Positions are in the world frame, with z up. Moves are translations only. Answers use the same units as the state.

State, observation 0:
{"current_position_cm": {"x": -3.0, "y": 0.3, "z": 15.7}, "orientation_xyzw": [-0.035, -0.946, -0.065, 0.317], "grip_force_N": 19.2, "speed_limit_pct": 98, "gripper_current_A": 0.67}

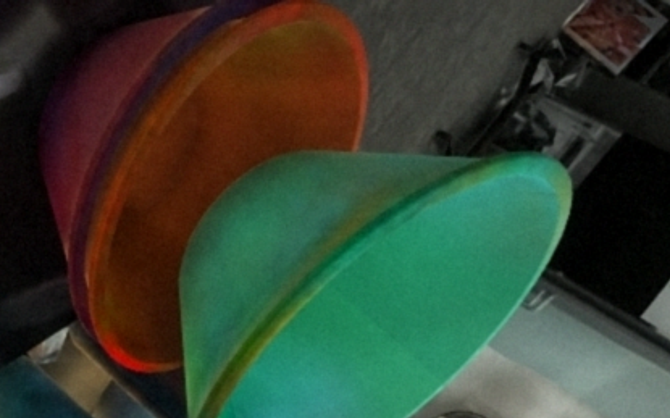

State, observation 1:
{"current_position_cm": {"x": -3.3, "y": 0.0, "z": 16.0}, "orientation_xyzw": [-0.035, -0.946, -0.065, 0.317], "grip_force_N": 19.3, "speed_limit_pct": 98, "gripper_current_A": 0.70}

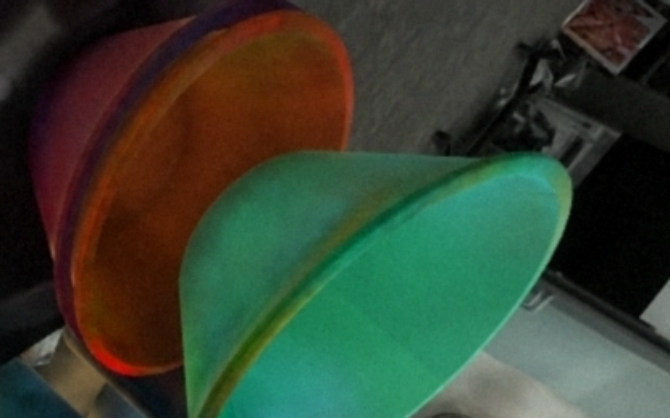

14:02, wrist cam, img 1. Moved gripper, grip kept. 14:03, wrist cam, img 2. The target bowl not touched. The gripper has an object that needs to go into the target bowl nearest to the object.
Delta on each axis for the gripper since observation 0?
{"x": -0.3, "y": -0.3, "z": 0.3}
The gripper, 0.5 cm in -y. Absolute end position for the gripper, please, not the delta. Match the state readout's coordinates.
{"x": -3.3, "y": -0.5, "z": 16.0}
